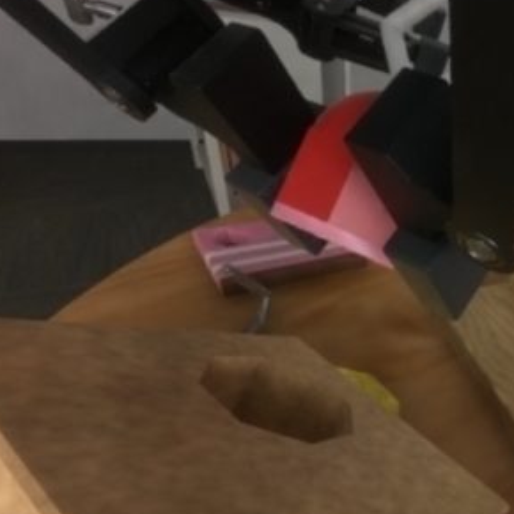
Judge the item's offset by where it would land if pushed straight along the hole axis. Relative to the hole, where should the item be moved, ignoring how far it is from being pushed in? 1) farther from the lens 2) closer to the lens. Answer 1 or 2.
1

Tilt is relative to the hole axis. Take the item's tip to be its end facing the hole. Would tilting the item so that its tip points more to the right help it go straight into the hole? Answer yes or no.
no

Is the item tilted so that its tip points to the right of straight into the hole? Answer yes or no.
yes

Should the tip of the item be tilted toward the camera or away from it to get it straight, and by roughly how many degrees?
Away from the camera, 6.0°

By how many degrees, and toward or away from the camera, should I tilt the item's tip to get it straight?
6.0 degrees, away from the camera.

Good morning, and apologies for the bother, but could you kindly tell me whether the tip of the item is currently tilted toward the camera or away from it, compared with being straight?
Toward

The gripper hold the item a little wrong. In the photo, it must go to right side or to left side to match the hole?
Right side
